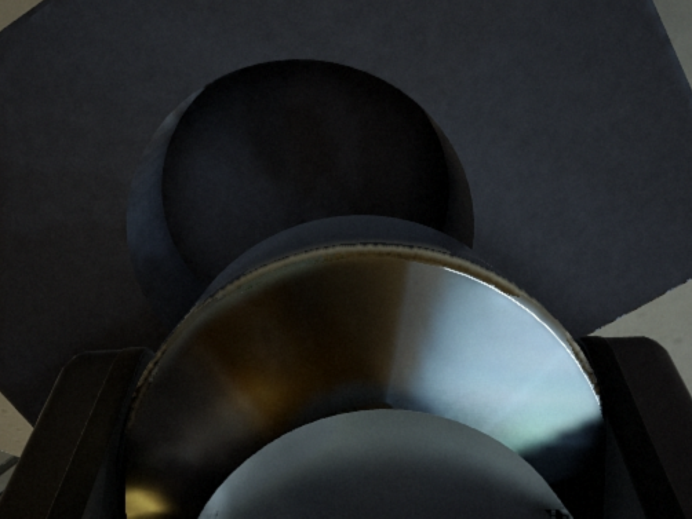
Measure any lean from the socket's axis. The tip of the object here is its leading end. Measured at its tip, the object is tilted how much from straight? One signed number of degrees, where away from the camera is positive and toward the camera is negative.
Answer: +10°

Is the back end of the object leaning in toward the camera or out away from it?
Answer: toward

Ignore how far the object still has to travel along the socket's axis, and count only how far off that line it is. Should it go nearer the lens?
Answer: Yes

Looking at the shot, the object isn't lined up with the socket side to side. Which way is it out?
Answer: Right

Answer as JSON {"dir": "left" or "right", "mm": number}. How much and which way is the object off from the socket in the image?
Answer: {"dir": "right", "mm": 5.8}

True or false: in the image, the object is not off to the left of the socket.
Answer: True
